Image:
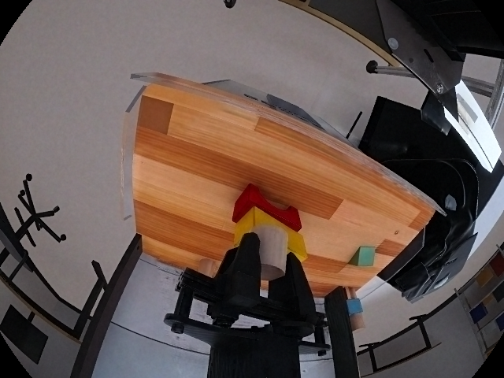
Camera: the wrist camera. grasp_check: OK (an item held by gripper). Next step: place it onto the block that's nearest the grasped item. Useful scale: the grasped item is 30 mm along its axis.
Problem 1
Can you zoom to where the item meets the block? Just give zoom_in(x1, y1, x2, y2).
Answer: zoom_in(190, 140, 400, 350)
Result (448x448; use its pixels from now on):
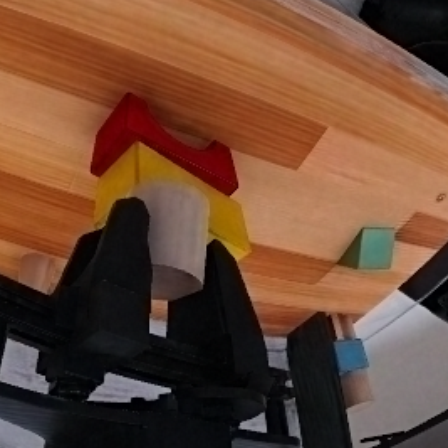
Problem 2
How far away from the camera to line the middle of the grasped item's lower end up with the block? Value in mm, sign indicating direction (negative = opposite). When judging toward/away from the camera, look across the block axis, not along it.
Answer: 27.2
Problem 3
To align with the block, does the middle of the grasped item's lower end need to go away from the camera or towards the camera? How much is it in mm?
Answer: away, 27.2 mm
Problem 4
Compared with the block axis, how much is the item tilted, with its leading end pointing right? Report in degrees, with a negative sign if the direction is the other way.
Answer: 9
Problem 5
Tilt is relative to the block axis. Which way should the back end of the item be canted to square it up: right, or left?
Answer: It should be canted right.
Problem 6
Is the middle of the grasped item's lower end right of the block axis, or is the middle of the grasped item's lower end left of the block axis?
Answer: left
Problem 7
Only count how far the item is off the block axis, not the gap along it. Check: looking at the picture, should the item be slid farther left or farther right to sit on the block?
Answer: Farther right
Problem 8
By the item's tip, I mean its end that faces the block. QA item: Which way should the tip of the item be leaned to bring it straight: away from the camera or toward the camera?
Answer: The tip should be leaned 10° away from the camera.
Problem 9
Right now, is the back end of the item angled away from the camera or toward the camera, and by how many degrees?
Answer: Away from the camera, 10 degrees
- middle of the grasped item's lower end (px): [167, 203]
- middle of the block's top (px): [175, 243]
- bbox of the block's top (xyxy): [91, 188, 252, 284]
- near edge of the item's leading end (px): [164, 178]
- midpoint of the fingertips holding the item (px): [159, 241]
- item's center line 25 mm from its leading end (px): [158, 269]
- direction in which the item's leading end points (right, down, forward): [0.17, -0.68, 0.72]
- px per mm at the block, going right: 2.5
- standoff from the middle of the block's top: 4.3 mm
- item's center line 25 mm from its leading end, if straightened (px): [169, 262]
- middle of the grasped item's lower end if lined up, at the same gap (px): [176, 252]
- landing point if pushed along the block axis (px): [167, 195]
